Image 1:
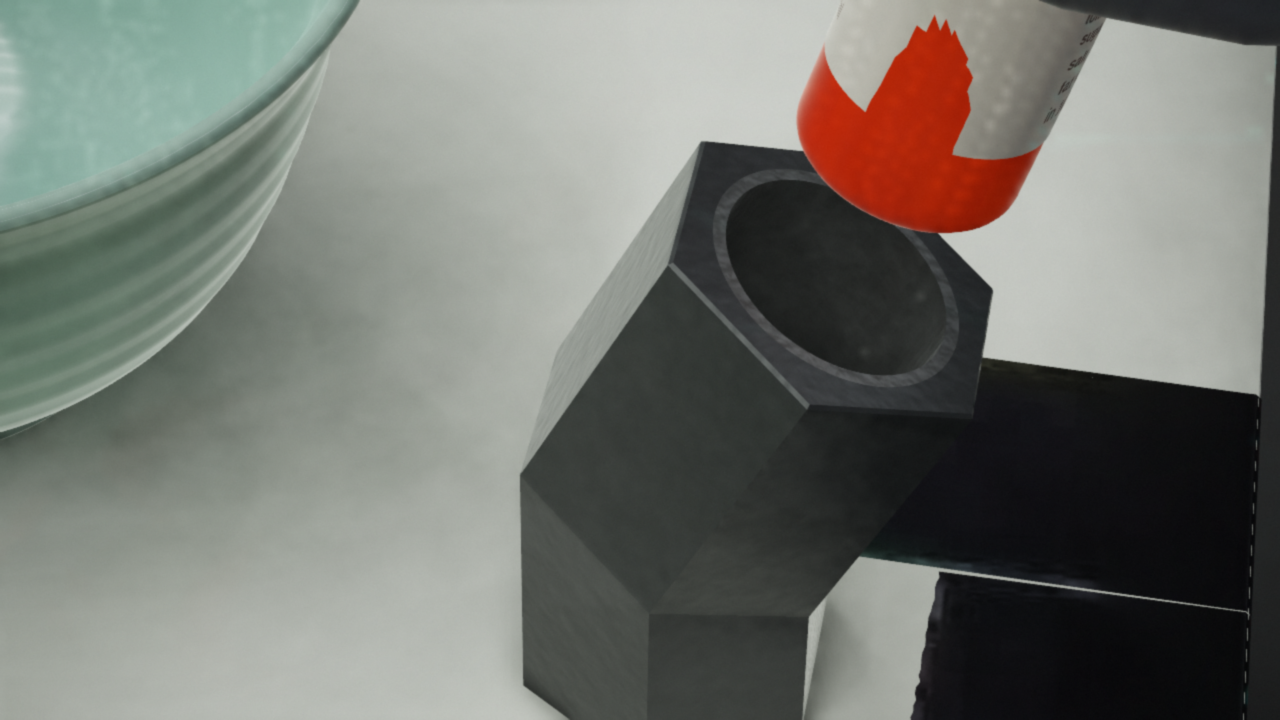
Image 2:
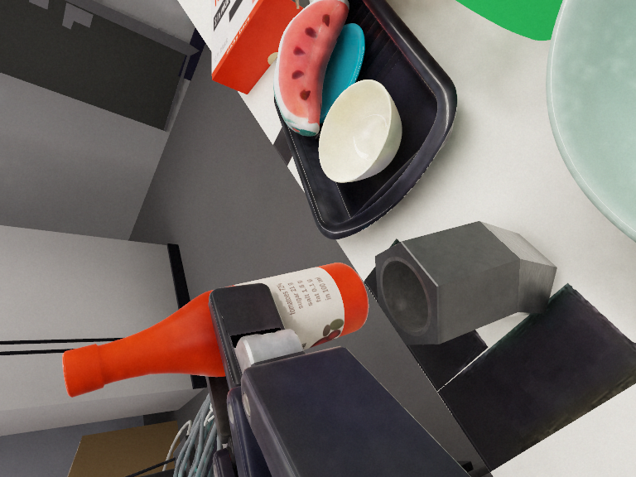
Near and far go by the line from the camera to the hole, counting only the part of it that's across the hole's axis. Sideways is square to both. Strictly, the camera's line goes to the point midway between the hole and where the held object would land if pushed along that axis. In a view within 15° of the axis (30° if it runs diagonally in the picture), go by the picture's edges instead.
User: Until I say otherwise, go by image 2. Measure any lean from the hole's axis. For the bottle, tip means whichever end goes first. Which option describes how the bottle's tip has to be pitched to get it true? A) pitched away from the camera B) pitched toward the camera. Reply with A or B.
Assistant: B
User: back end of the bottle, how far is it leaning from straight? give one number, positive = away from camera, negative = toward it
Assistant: -10°
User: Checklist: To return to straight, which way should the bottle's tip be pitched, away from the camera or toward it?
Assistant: The tip should be pitched 10° toward the camera.
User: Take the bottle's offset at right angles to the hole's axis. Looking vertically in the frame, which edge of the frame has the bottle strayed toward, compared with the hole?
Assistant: The top edge
